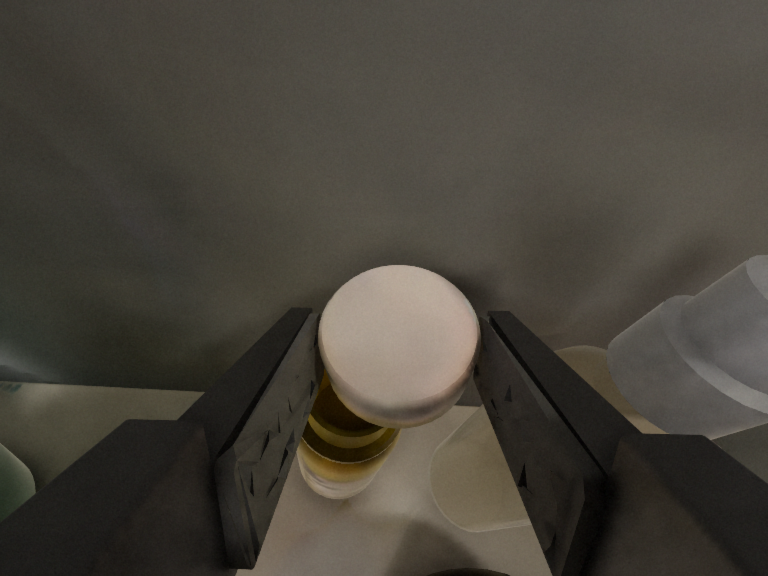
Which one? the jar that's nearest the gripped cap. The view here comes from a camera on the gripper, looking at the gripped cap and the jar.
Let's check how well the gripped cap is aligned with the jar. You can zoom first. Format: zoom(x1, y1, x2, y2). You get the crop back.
zoom(240, 230, 510, 500)
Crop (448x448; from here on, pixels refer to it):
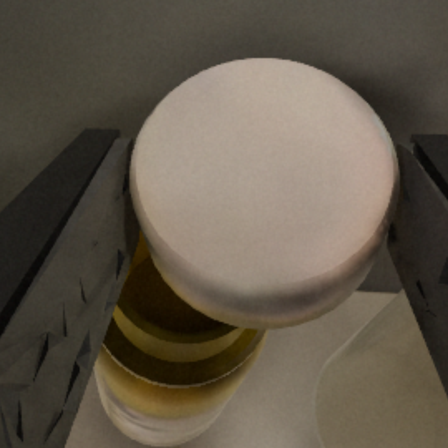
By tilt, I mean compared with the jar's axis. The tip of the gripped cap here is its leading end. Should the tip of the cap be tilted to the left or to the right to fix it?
The tip should be tilted to the left.
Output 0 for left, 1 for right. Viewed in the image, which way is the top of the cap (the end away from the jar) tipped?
0
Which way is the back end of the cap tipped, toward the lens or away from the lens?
Toward the lens
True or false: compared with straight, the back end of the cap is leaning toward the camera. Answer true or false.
true
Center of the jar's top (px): [189, 257]
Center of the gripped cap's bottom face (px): [262, 207]
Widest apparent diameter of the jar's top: 163 px
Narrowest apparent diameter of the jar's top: 157 px
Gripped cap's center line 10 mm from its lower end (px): [263, 172]
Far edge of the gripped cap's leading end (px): [284, 113]
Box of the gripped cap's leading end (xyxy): [144, 111, 380, 332]
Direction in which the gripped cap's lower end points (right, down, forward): [0.02, 0.59, 0.81]
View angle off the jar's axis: 23 degrees
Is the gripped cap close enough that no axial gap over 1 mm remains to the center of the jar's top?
No
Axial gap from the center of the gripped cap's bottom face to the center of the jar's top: 1.9 cm
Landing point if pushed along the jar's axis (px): [240, 262]
